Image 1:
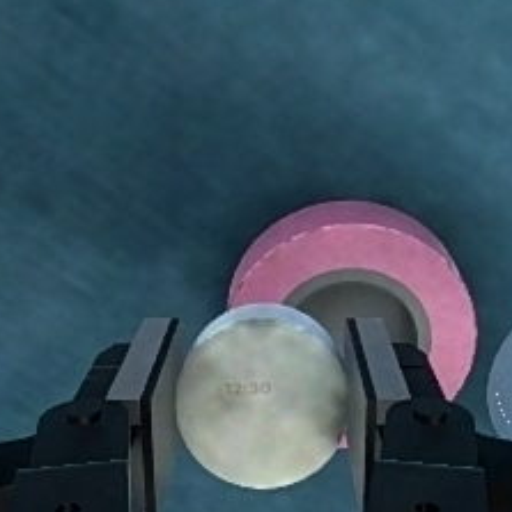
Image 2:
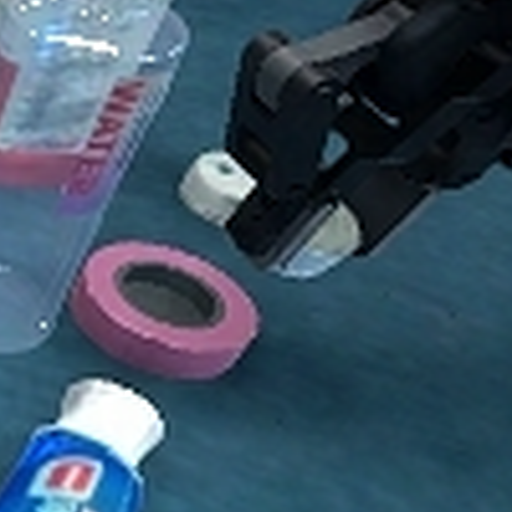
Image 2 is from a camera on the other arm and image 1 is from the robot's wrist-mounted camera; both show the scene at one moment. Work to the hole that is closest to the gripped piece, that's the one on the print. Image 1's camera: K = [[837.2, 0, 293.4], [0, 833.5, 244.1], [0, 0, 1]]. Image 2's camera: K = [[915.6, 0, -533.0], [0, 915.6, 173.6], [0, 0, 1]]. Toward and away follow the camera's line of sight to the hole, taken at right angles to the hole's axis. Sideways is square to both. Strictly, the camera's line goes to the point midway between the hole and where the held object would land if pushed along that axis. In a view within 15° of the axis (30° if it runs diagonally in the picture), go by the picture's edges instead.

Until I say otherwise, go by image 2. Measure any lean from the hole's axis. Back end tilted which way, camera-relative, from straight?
Toward the camera.
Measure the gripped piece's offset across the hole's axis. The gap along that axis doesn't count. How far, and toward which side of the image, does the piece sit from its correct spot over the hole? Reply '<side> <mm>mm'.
right 20.8mm
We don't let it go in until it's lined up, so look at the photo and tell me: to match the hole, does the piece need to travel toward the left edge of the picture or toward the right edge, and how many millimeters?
Toward the left edge, 20.8 mm
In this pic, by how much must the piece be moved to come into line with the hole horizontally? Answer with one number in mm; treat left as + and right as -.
+20.8 mm
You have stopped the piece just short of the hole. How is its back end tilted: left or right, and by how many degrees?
Right, 13°
